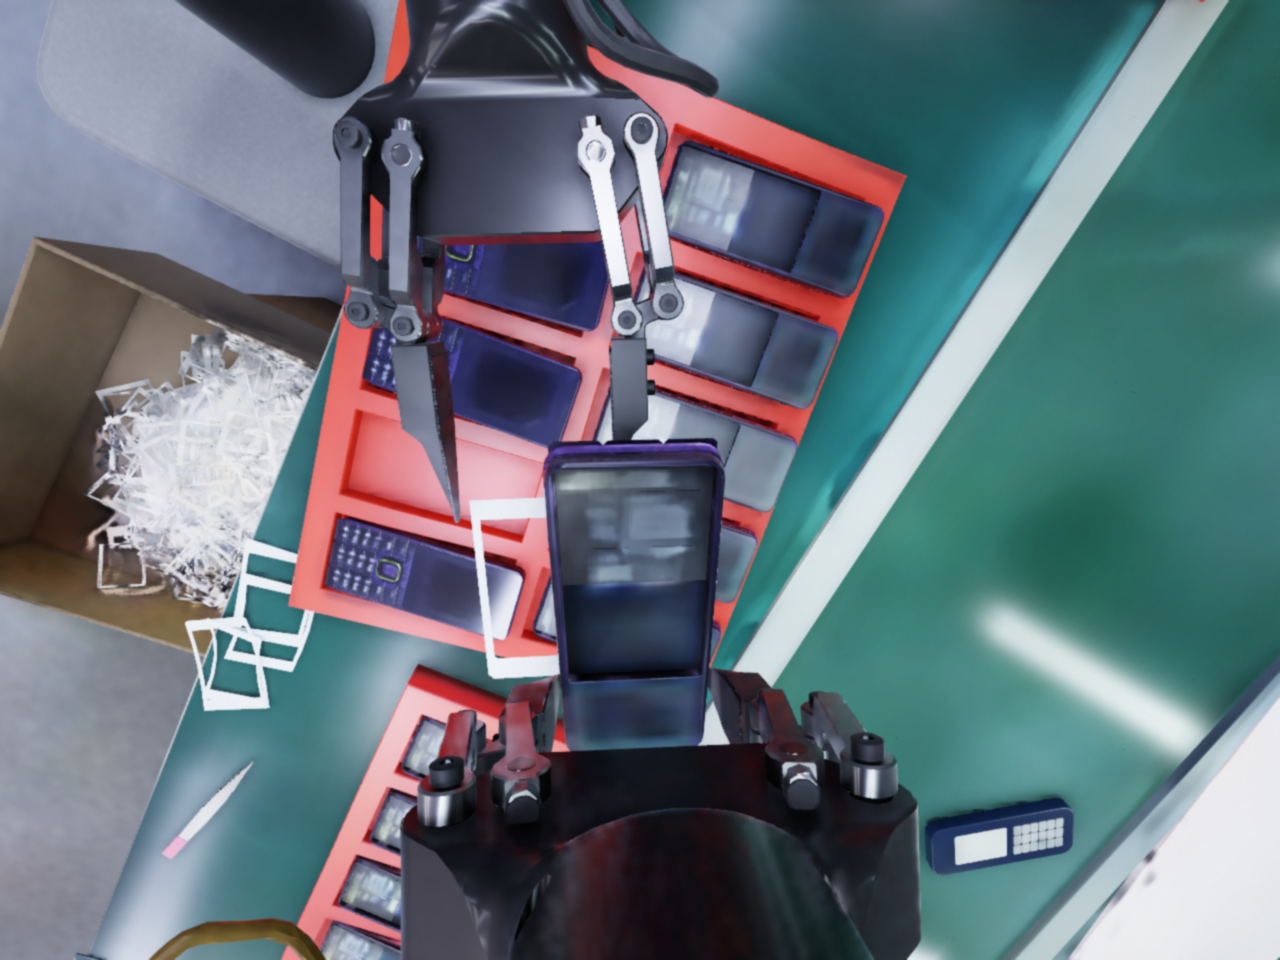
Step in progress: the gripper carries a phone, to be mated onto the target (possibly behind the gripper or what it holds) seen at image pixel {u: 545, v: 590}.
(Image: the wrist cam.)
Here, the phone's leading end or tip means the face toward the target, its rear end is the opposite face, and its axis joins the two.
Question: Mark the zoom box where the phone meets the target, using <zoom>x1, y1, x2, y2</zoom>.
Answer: <zoom>220, 330, 840, 950</zoom>
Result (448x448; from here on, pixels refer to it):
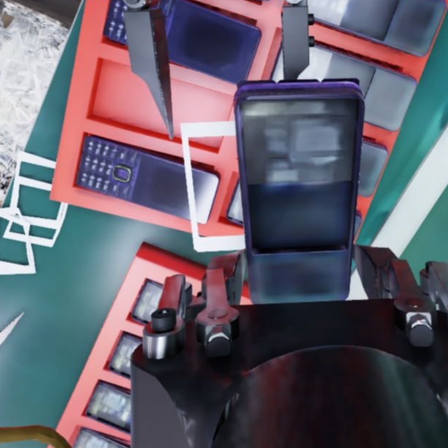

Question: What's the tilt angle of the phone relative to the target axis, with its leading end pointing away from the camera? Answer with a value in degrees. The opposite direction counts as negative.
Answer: -13

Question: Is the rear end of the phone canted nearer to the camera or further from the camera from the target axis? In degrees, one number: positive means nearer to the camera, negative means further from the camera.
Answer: -13

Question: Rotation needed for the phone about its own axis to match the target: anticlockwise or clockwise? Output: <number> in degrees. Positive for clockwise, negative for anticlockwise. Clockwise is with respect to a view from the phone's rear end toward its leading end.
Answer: -1

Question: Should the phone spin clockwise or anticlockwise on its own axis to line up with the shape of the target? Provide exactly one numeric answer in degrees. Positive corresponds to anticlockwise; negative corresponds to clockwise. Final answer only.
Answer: +1

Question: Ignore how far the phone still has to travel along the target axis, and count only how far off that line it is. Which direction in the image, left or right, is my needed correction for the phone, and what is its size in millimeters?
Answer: Left, 32 mm

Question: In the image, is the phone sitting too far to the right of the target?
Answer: Yes

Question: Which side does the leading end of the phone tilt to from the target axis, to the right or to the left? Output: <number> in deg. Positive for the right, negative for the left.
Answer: -2

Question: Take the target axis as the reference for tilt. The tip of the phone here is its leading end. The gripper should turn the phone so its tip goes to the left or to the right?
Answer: So the tip goes to the right.

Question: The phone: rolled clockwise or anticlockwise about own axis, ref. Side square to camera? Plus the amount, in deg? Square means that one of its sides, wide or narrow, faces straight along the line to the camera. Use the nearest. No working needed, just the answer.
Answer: clockwise, 4°

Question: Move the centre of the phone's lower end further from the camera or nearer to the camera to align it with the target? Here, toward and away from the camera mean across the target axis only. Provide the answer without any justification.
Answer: further

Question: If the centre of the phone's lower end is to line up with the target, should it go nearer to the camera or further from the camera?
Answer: further
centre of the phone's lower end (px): (298, 198)
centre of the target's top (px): (235, 188)
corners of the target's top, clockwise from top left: (179, 123), (280, 118), (286, 247), (194, 252)
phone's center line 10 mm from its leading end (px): (299, 212)
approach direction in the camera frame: [-0.05, -0.27, 0.96]
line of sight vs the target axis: 27°
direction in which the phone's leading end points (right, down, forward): [-0.06, -0.48, 0.87]
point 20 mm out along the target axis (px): (230, 207)
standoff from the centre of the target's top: 16 mm
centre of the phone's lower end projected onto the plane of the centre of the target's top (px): (297, 184)
